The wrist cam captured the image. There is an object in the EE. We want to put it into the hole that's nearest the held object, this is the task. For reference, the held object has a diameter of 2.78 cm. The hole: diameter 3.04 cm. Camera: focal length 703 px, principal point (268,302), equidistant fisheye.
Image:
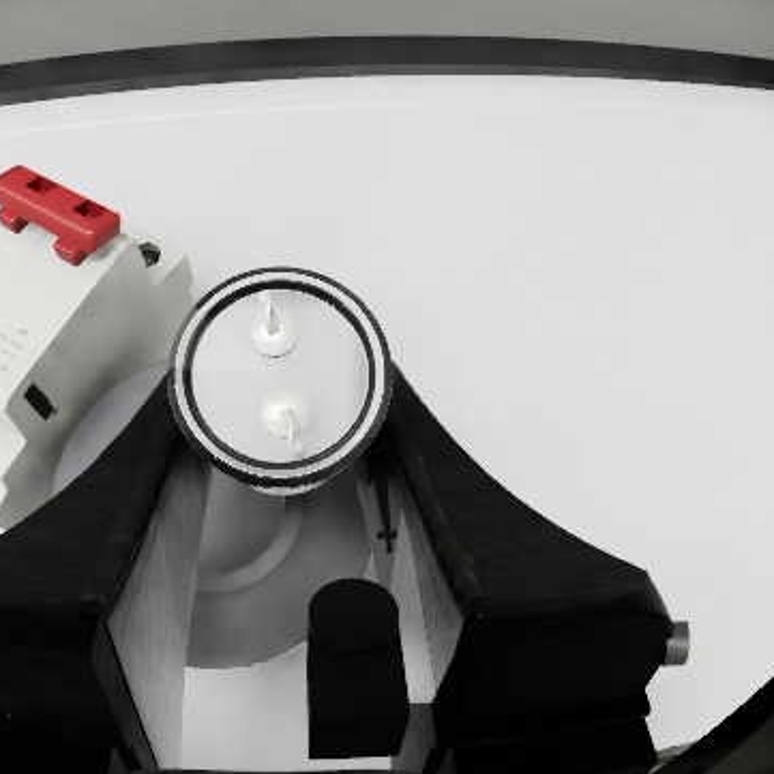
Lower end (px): (282,418)
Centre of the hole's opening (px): (210,501)
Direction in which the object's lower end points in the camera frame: [0.03, 0.29, 0.96]
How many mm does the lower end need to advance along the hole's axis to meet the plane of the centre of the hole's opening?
Unclear from nearly end-on: probably 7 to 22 mm. A side view would settle it.
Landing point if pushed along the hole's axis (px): (284,449)
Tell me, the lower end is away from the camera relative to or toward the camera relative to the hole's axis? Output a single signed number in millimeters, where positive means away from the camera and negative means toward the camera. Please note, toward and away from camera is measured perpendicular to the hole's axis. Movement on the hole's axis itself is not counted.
+7
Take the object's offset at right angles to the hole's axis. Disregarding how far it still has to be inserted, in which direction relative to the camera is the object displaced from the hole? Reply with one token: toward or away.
away
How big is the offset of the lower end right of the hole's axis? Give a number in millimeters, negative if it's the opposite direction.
+17
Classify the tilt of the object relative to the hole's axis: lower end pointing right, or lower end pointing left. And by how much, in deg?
Right, 3°
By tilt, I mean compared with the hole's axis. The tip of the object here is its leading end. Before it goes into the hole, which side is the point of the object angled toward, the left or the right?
It's angled toward the right.
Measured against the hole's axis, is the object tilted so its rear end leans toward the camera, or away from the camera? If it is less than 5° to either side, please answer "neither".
Toward
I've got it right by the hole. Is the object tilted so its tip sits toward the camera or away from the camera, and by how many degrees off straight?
Tip away from the camera, 12°
